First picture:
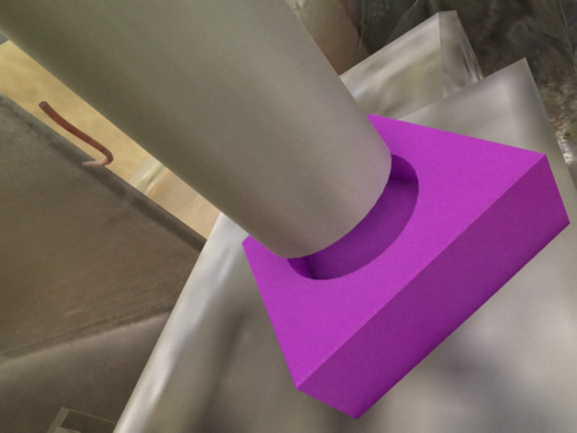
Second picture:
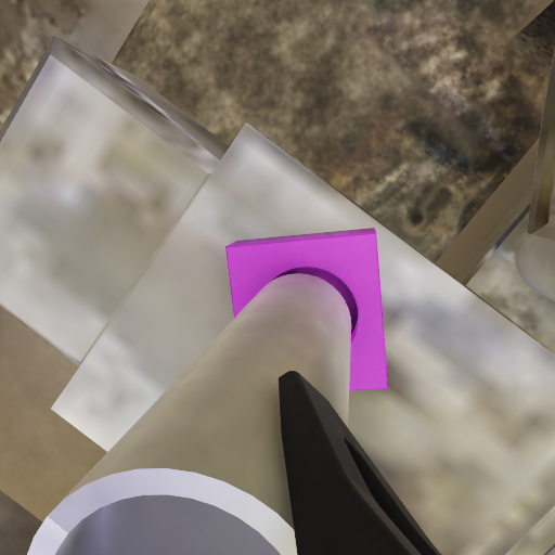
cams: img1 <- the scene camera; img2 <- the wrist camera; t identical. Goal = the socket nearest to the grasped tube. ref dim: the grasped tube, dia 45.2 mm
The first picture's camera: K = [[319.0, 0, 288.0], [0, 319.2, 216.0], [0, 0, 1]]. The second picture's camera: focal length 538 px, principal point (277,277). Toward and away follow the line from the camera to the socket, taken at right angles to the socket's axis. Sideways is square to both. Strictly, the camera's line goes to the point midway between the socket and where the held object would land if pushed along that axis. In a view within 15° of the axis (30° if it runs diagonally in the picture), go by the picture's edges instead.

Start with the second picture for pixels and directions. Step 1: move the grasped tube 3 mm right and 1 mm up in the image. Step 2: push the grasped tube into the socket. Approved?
Yes. It's already straight, so go ahead.
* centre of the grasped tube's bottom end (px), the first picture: (320,192)
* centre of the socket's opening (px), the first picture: (343,211)
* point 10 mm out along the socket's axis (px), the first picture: (323,190)
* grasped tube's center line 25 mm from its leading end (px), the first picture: (263,131)
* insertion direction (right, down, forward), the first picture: [0.64, 0.58, 0.50]
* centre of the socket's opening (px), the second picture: (307,317)
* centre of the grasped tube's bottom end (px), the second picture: (299,324)
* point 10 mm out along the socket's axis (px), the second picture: (305,322)
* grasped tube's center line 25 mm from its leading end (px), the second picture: (292,340)
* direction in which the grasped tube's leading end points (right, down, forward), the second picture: [0.14, -0.16, 0.98]
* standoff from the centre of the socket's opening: 9 mm
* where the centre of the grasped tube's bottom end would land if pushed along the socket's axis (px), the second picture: (301,319)
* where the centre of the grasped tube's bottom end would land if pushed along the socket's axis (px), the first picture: (336,210)
